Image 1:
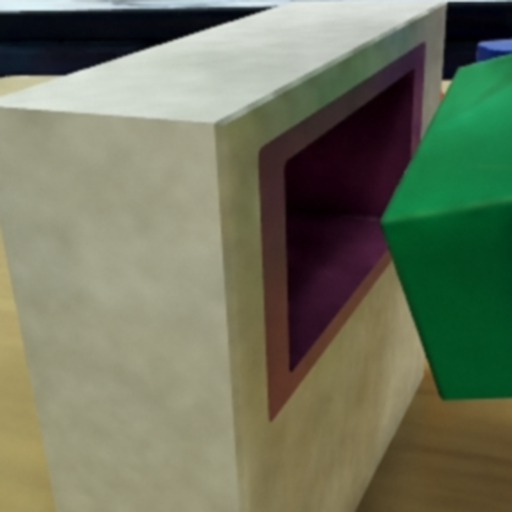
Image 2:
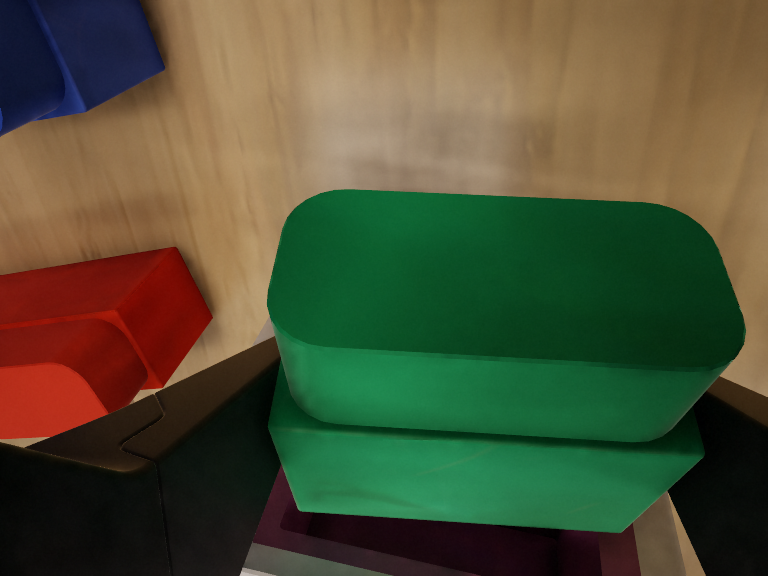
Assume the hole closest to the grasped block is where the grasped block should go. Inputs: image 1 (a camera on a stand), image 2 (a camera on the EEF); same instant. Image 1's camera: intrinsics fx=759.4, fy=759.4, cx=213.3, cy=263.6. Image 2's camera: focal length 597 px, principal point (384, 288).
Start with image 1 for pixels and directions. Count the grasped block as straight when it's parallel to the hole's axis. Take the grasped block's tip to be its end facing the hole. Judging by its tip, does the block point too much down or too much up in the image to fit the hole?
down
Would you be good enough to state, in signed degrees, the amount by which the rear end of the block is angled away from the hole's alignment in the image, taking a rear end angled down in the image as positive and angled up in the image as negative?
-17°
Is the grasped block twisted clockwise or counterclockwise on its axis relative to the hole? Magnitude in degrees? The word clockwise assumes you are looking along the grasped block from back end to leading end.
counterclockwise, 8°
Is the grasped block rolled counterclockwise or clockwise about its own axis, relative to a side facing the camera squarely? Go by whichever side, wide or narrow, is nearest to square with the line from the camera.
counterclockwise
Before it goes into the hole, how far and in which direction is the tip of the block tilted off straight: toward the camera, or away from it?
5° away from the camera
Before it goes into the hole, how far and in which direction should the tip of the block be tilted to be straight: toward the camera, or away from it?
5° toward the camera
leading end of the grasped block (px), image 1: (450, 212)
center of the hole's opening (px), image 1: (360, 200)
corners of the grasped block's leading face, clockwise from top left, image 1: (457, 66), (496, 206), (441, 403), (378, 221)
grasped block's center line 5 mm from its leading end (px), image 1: (480, 207)
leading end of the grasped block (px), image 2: (457, 445)
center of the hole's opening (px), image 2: (446, 493)
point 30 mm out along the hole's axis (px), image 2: (467, 399)
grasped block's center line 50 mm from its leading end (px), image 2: (490, 304)
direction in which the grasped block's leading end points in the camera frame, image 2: [0.00, 0.61, 0.79]
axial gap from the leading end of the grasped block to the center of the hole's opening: 1.62 cm
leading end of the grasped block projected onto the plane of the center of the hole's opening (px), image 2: (446, 492)
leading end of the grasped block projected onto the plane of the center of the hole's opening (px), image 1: (360, 201)
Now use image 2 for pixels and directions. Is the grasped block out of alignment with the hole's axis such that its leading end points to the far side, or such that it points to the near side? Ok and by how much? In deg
far side, 17°
